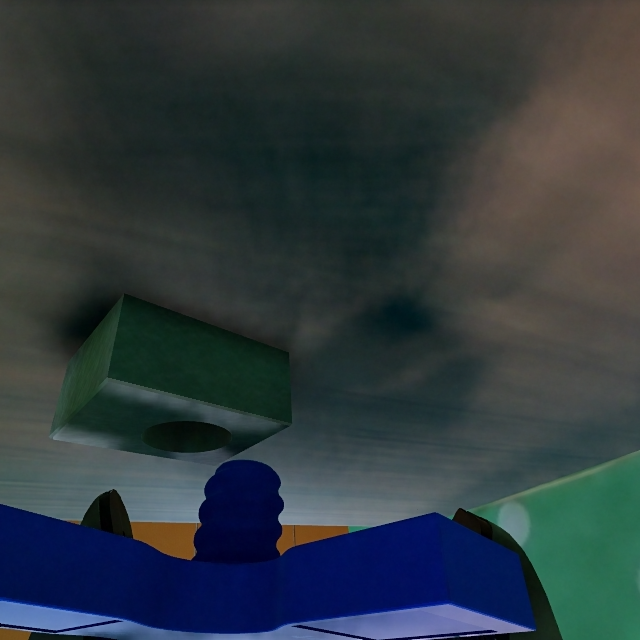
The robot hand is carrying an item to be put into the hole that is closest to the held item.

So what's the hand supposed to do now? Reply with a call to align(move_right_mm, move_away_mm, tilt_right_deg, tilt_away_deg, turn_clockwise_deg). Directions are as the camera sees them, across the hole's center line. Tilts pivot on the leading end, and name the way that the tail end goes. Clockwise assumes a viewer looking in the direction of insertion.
align(-16.3, -11.6, 6, 5, 0)

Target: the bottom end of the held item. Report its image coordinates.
(247, 471)

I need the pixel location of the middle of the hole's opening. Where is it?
(187, 438)

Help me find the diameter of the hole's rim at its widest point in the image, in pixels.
91 px

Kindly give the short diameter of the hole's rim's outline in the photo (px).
32 px

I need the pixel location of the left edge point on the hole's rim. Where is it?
(141, 438)

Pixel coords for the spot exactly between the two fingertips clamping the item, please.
(292, 477)

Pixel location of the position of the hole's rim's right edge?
(232, 438)

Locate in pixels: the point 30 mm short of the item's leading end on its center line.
(232, 593)

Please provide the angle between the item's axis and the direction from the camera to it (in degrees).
68°

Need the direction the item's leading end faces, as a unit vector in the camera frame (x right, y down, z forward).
[0.02, -0.76, 0.65]

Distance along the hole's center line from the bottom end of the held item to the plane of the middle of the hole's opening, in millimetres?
5.4 mm

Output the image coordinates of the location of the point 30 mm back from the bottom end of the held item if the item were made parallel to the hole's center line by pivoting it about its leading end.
(246, 595)

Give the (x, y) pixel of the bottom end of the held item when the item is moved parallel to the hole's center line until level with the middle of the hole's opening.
(247, 452)
